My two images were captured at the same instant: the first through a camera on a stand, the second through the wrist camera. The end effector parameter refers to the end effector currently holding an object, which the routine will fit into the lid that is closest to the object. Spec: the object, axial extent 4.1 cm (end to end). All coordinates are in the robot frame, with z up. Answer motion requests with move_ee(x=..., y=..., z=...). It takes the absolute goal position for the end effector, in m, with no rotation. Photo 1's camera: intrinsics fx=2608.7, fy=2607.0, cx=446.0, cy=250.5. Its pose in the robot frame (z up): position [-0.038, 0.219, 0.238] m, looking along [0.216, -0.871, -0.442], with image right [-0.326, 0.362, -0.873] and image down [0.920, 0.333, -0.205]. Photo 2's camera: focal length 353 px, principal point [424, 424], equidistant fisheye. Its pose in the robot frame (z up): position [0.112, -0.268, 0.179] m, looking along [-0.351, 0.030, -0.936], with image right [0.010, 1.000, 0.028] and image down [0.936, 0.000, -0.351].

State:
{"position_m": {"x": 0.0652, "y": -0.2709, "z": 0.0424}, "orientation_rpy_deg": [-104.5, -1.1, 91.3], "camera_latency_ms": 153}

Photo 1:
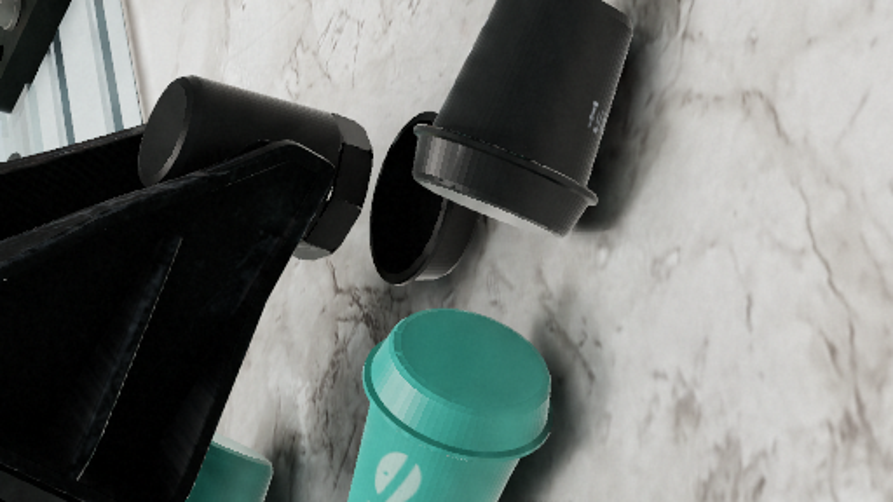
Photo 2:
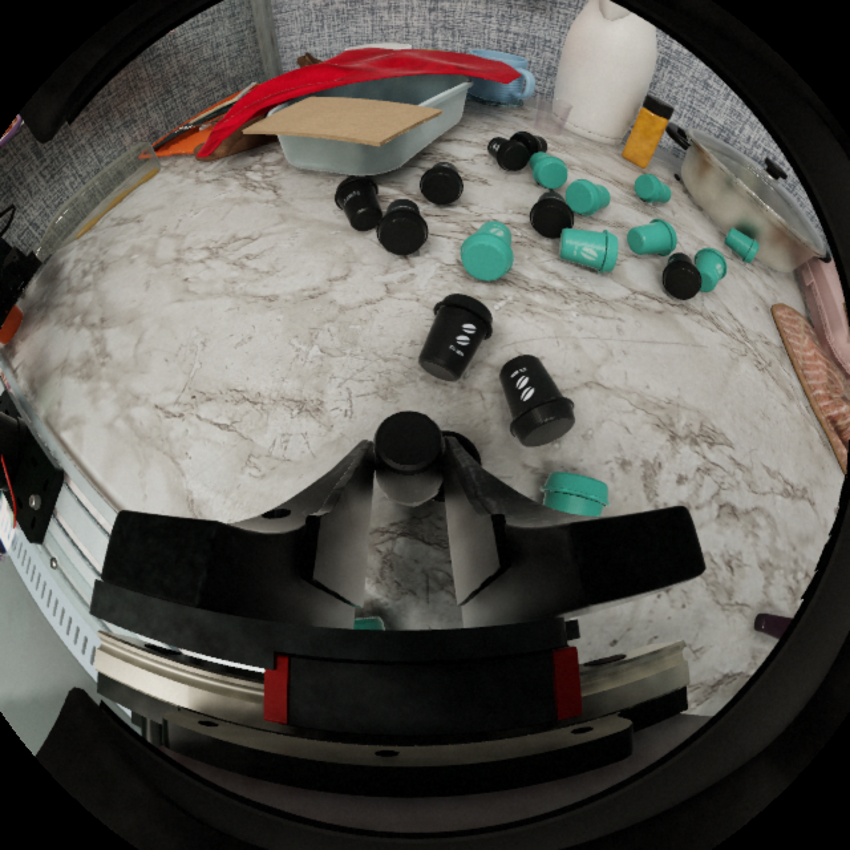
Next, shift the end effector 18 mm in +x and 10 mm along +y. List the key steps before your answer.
Now at {"x": 0.0652, "y": -0.2709, "z": 0.0424}
Move by {"x": 0.0180, "y": 0.0100, "z": 0.0000}
x: 0.0652 + 0.0180 = 0.0832
y: -0.2709 + 0.0100 = -0.2609
z: 0.0424 + 0.0000 = 0.0424
Final answer: move_ee(x=0.0832, y=-0.2609, z=0.0424)
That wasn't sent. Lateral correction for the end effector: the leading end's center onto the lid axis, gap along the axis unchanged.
move_ee(x=0.0584, y=-0.2537, z=0.0424)
